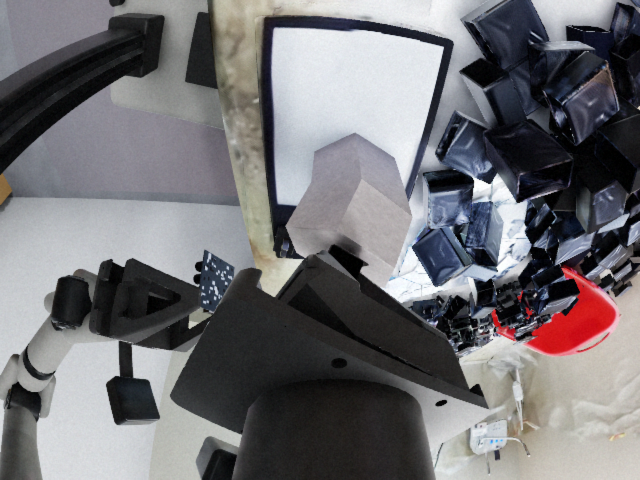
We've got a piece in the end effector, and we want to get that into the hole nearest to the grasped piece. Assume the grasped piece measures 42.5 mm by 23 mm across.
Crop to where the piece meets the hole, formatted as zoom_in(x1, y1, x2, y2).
zoom_in(270, 200, 390, 320)
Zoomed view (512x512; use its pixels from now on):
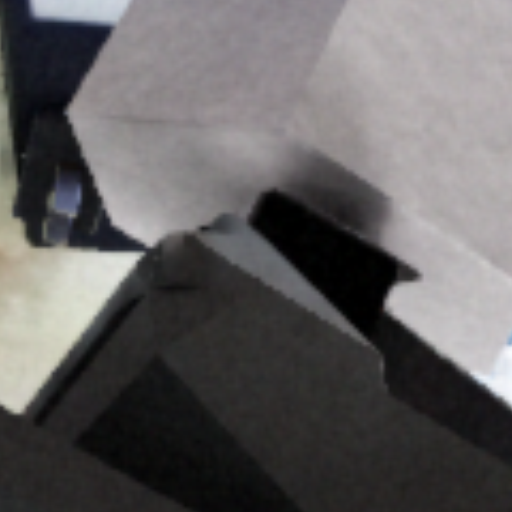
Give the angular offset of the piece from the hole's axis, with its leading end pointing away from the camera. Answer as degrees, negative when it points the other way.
1
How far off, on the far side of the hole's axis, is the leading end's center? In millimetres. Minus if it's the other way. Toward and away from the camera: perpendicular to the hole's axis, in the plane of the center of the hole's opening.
-2.6
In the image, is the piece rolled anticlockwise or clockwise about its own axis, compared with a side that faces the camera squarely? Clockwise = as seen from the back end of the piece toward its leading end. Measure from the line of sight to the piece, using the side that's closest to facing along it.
clockwise
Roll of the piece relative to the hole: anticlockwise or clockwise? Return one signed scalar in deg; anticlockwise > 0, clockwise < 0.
8
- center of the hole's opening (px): (292, 255)
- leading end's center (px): (291, 255)
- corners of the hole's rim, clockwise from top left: (177, 237), (289, 189), (428, 277), (294, 307)
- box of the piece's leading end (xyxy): [194, 180, 409, 313]
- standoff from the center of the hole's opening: 0.8 mm
